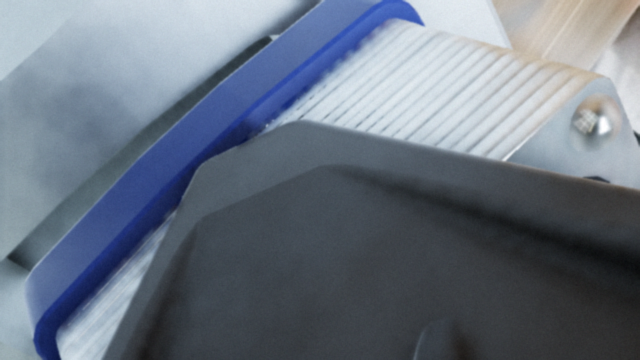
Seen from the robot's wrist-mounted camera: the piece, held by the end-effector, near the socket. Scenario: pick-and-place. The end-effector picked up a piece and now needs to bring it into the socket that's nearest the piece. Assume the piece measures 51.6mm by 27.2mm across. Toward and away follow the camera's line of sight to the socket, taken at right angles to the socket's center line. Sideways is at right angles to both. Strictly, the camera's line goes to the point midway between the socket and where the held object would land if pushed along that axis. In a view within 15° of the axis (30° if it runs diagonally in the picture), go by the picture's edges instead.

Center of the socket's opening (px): [179, 222]
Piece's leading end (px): [246, 192]
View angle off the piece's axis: 31 deg
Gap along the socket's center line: 7.1 mm
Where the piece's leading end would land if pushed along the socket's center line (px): [225, 164]
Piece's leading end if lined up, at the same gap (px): [197, 254]
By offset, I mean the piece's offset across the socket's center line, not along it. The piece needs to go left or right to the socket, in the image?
Left
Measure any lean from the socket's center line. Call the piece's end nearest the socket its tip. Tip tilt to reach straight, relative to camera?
10° toward the camera.
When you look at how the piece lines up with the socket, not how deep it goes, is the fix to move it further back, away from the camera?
Yes
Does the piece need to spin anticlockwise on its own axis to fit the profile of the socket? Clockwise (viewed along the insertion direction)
Yes
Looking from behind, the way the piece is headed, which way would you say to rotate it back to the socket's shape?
Counterclockwise.
